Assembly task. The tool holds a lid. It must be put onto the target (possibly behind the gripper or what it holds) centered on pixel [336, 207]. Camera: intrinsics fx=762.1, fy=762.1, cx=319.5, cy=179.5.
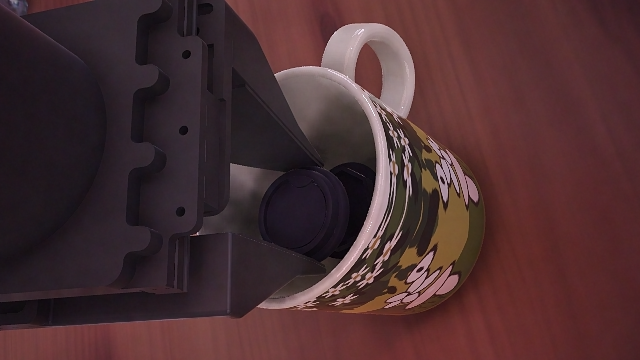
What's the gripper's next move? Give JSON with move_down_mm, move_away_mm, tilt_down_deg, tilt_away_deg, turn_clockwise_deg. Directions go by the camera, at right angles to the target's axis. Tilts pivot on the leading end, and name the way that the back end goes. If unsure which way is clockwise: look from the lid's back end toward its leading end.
{"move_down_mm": -6.4, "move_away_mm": -4.2, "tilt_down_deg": 2, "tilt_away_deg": 6, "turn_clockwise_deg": 0}

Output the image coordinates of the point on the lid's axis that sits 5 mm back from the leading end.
[297, 213]

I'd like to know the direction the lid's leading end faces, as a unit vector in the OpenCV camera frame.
[0.53, 0.24, 0.81]

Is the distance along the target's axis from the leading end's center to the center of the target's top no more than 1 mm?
no

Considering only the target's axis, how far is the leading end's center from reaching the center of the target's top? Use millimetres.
10.0 mm

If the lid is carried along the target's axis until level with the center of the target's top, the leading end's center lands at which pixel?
[322, 222]

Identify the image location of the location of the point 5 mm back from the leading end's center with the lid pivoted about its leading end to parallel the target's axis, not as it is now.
[296, 213]

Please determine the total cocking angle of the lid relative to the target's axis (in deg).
6

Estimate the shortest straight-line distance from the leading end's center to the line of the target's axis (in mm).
7.7
